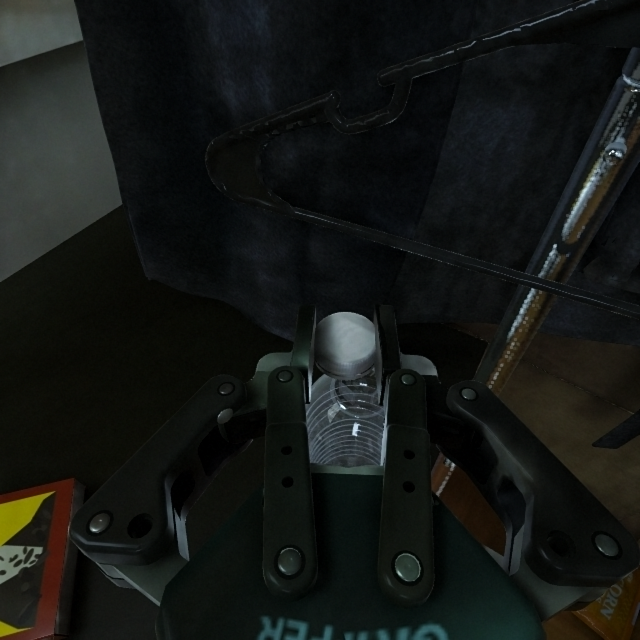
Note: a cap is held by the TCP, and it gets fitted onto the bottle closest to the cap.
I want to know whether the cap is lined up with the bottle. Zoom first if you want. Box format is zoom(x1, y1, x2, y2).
zoom(270, 320, 420, 470)
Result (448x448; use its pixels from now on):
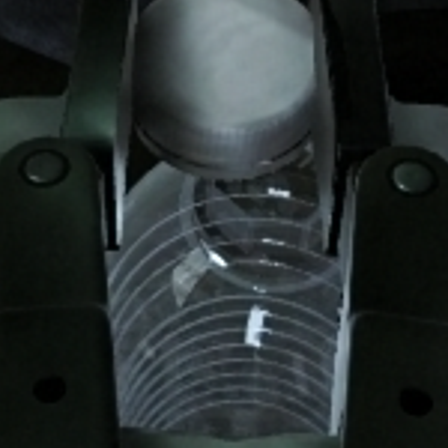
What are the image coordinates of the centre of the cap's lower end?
(225, 97)
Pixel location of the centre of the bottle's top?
(276, 164)
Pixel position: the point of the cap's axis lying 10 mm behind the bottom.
(226, 55)
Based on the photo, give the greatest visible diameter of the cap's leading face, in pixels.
196
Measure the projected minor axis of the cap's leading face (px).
159
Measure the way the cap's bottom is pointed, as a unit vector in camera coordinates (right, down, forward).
[0.03, 0.64, 0.76]
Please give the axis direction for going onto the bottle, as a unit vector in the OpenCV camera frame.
[0.03, 0.65, 0.76]
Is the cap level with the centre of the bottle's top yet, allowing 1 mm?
no
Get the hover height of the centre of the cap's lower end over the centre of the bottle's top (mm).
12.7
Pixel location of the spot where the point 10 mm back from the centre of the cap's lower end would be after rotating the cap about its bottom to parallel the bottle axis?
(226, 55)
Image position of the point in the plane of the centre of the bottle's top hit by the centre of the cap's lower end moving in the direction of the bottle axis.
(223, 145)
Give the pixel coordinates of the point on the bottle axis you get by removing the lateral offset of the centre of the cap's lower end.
(281, 116)
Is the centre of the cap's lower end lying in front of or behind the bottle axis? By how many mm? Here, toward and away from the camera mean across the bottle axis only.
2.7 mm behind
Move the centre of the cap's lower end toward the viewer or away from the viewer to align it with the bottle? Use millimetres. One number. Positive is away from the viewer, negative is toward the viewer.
-2.7
